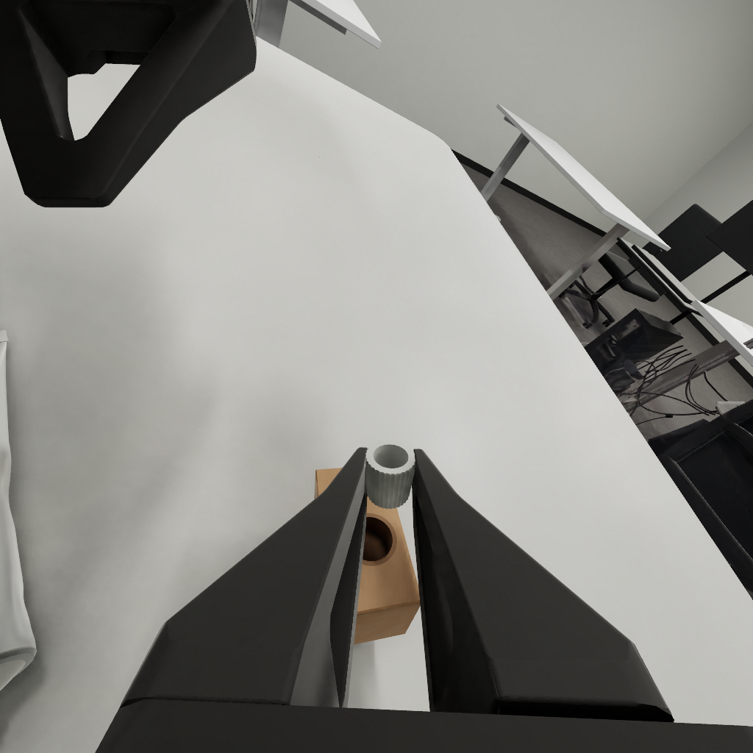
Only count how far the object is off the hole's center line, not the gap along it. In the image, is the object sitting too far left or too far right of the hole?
Right

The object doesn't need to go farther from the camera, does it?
No, it doesn't.

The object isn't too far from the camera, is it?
Yes, it is.

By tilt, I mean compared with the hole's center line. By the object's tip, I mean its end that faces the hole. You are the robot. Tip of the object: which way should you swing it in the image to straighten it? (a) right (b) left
b

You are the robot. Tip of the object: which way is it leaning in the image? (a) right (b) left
a

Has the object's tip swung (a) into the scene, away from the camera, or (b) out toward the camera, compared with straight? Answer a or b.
b
